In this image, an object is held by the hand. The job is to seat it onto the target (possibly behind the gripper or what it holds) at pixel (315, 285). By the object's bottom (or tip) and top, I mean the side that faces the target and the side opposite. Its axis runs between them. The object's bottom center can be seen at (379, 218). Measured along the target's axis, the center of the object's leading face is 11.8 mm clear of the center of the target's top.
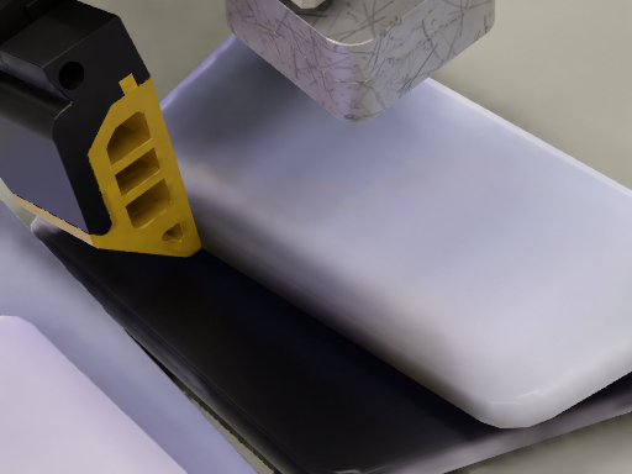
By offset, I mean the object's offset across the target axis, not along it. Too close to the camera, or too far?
Too far.
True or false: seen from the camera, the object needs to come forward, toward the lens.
True
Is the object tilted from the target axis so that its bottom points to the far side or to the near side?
Far side
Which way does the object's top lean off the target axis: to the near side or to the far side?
Near side
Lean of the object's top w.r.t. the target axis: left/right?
Left
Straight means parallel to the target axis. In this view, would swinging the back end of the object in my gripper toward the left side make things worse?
Yes
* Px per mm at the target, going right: 4.4
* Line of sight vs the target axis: 55°
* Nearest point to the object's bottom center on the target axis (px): (309, 243)
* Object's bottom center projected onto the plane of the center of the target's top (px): (384, 261)
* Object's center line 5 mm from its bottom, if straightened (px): (376, 200)
